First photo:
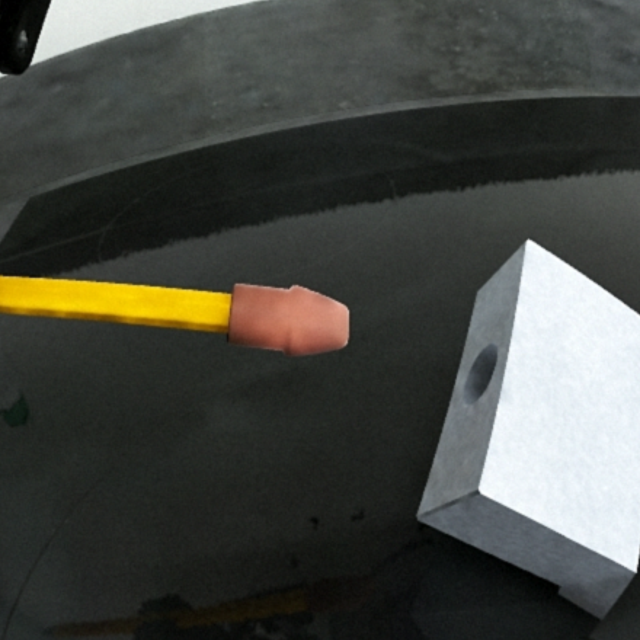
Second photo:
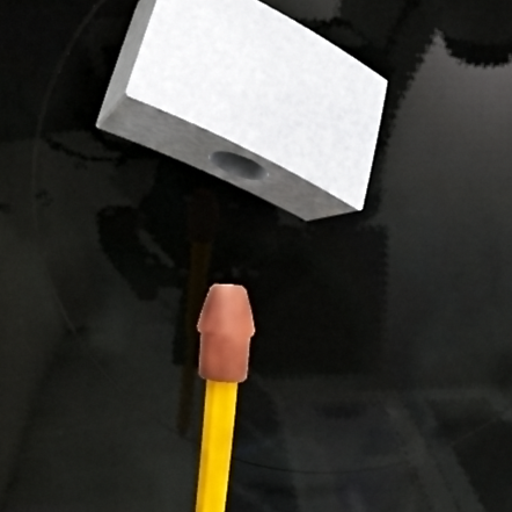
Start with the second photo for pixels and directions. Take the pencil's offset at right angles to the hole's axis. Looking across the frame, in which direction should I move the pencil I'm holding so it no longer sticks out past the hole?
To the left.
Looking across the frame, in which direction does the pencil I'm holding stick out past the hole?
To the right.
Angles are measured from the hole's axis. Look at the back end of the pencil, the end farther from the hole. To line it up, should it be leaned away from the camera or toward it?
Toward it
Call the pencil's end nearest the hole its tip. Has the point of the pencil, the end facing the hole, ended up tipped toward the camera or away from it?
Toward the camera
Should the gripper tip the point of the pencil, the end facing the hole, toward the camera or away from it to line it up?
Away from it
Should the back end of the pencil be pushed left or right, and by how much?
Left, 13°
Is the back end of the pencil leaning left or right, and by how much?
Right, 13°
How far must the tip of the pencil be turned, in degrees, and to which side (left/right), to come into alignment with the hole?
13 degrees, right
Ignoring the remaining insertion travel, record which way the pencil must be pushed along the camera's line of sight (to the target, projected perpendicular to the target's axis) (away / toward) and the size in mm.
Toward, 2.0 mm
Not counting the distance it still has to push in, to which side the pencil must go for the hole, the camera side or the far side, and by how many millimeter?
To the camera side, 2.0 mm.
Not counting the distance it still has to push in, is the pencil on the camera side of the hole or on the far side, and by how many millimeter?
On the far side, 2.0 mm.
